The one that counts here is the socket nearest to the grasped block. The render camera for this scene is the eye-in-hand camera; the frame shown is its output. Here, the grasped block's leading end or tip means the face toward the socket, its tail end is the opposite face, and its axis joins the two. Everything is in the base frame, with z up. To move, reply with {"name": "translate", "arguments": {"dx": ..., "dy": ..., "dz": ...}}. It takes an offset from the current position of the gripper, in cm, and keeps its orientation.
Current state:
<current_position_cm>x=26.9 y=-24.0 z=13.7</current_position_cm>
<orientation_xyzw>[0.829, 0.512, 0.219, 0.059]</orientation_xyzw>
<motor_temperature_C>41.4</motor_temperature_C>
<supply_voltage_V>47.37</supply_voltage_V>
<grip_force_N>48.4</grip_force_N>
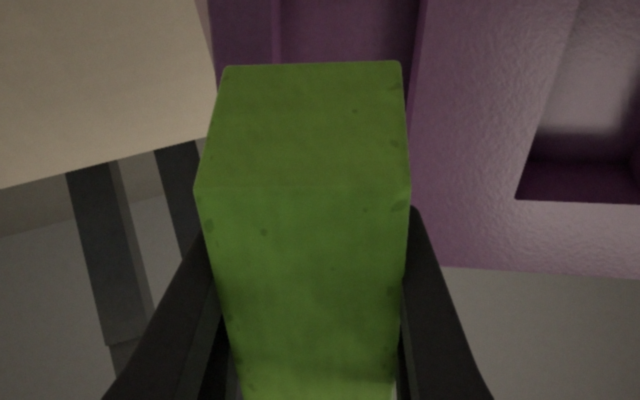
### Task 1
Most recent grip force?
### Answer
48.4 N
